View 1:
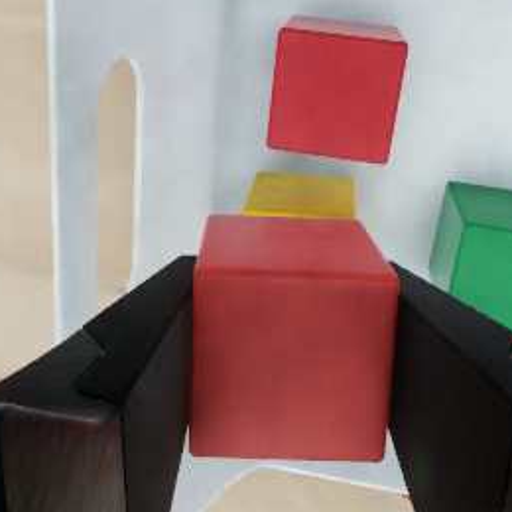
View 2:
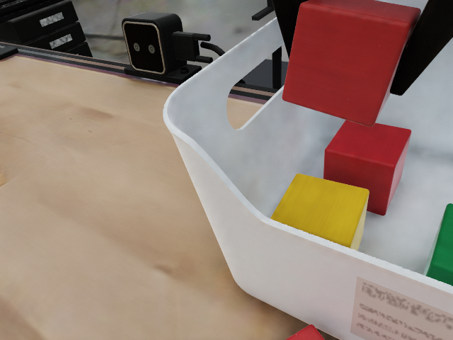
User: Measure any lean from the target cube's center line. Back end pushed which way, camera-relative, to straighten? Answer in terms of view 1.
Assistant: Away from the camera.

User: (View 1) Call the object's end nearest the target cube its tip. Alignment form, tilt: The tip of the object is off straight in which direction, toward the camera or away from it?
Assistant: The tip is off straight by 11° away from the camera.

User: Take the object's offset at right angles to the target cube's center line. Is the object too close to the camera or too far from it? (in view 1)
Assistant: Too close

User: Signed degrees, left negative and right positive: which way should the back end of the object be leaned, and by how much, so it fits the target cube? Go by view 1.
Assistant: -8°

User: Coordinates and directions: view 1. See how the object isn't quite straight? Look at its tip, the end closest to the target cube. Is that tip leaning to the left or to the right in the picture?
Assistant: Left

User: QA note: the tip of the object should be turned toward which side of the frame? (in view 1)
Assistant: Right
